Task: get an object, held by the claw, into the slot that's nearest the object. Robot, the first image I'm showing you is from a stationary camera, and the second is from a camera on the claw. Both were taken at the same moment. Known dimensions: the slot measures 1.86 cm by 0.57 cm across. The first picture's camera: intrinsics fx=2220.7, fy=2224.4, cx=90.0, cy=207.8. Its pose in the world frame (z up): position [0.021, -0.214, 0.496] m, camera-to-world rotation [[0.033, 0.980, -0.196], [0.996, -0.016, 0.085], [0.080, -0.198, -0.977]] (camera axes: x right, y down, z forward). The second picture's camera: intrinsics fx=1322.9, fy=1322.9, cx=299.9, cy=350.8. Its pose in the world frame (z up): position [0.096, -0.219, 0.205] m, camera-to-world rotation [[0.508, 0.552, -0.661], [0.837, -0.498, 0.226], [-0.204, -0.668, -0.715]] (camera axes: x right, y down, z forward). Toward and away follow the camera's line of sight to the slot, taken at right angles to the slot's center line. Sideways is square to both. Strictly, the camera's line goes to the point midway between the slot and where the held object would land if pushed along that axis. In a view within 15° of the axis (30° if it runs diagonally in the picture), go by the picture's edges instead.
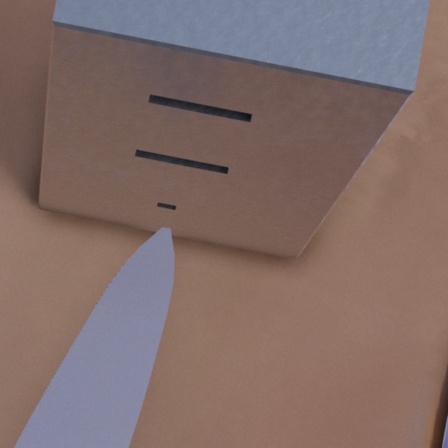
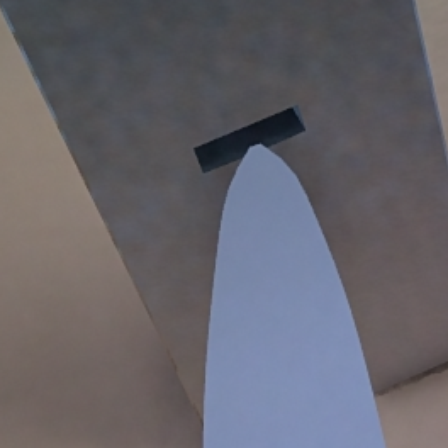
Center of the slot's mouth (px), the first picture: (182, 161)
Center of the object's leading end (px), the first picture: (167, 227)
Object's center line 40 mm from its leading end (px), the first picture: (86, 419)
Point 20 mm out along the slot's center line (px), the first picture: (163, 260)
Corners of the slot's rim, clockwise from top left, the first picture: (136, 149), (230, 167), (227, 174), (134, 156)
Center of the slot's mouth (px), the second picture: (250, 139)
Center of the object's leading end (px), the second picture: (256, 146)
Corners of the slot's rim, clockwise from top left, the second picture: (193, 148), (297, 104), (306, 131), (203, 174)
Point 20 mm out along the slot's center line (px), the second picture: (287, 209)
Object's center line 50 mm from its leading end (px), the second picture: (288, 377)
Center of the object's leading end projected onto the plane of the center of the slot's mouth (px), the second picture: (228, 94)
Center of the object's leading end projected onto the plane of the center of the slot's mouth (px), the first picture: (181, 149)
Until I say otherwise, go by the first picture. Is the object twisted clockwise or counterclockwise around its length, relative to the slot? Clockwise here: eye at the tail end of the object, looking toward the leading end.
Clockwise
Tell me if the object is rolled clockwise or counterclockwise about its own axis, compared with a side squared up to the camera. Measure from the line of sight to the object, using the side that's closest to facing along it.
Clockwise
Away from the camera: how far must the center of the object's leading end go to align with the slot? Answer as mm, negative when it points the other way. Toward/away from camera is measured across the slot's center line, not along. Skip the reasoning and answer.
10.0
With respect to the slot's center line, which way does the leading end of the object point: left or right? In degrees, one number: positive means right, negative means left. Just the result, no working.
12
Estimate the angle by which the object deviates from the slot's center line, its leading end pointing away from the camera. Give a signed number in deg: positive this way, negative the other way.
3
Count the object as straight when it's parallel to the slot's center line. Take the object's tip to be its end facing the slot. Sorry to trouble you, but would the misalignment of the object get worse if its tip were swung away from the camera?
Yes
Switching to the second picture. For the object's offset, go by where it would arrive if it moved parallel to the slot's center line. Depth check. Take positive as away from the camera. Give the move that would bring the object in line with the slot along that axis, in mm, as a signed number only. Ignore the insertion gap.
+10.0
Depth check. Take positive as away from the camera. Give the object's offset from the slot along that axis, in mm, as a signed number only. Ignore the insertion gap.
-10.0
